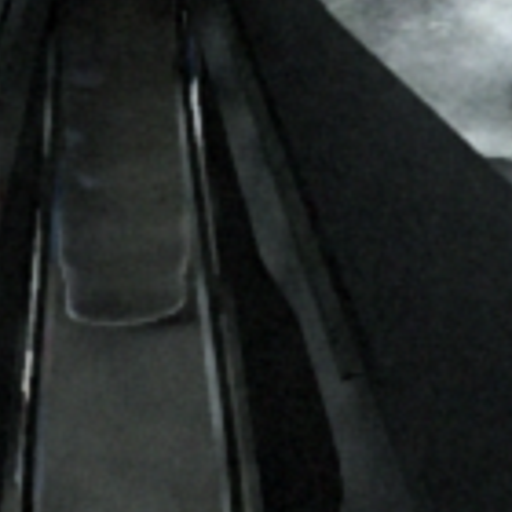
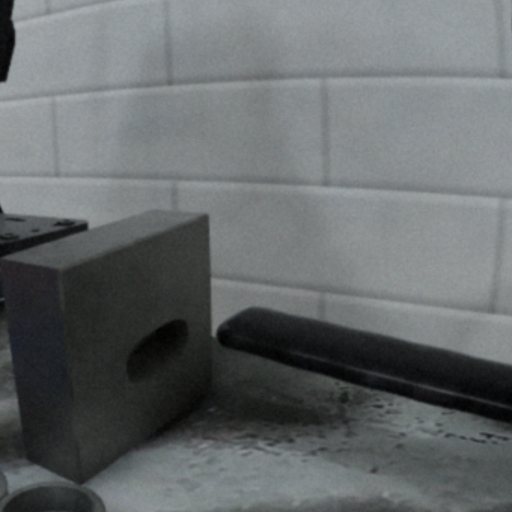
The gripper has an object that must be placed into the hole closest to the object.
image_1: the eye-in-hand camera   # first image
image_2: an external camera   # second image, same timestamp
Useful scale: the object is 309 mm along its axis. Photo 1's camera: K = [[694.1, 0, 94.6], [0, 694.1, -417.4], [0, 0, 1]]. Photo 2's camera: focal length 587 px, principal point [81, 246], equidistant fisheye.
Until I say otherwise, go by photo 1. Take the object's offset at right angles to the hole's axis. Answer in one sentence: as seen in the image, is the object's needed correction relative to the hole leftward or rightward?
Its needed correction is rightward.
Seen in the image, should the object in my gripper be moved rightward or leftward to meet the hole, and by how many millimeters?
Rightward, 7.6 mm
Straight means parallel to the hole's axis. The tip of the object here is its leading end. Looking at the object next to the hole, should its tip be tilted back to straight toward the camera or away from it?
Its tip should be tilted back away from the camera.
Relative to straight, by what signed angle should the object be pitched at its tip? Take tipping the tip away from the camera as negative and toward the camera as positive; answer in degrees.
-4°
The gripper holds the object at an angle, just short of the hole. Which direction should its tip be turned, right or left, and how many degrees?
Left, 2 degrees
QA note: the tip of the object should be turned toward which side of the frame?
Left
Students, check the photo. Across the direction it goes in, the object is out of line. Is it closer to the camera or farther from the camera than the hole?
Closer
